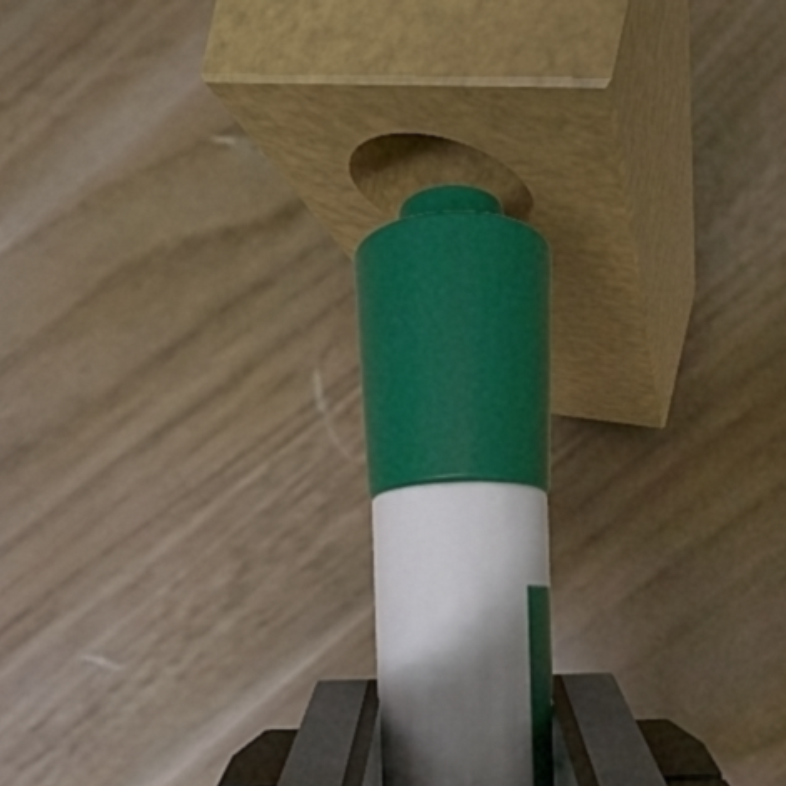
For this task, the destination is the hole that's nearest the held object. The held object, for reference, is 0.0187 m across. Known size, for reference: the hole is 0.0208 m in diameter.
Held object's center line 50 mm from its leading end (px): [466, 736]

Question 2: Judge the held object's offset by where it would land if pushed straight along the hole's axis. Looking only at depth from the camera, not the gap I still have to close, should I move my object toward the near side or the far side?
Toward the far side.

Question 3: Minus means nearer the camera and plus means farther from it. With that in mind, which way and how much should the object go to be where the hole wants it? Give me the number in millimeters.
+13 mm
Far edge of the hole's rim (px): [433, 234]

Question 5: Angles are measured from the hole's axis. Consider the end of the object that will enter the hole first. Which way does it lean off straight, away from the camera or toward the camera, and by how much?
Away from the camera, 2°
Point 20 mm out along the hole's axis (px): [402, 369]
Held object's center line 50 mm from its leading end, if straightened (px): [338, 724]
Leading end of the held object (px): [450, 211]
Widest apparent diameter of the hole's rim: 191 px
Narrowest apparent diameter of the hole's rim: 96 px

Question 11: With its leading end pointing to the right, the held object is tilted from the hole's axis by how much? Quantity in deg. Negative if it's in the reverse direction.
-14

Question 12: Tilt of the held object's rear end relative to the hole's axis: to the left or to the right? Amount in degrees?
Right, 14 deg
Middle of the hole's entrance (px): [441, 192]
